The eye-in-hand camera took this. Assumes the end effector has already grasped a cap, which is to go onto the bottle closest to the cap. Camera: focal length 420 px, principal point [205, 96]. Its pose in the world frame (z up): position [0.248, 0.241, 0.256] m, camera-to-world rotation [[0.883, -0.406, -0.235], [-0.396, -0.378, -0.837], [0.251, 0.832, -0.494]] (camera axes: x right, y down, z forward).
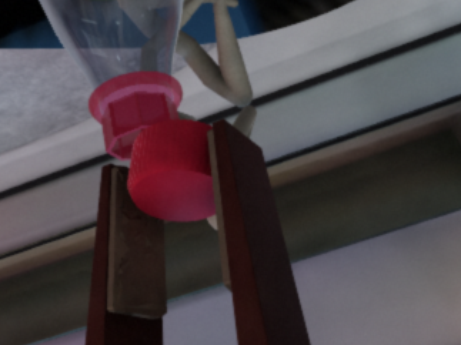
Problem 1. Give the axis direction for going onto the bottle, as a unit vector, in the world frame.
[0.00, 0.00, -1.00]
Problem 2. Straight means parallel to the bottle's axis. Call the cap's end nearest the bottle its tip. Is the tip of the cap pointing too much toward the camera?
No
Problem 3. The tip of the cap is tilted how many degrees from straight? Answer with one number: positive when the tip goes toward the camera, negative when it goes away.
-14.5°
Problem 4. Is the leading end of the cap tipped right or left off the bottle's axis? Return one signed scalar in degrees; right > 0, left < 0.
14.2
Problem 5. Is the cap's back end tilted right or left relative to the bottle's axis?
left
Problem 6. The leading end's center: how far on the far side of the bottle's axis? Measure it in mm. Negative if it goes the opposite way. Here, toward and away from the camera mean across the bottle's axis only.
-4.3
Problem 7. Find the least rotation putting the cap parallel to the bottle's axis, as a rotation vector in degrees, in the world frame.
[19, 7, 0]
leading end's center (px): [182, 152]
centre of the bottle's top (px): [145, 143]
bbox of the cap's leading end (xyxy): [133, 119, 232, 179]
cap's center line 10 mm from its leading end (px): [181, 179]
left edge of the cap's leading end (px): [133, 154]
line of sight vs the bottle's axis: 64.5°
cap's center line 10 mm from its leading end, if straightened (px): [190, 182]
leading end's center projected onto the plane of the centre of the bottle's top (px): [177, 130]
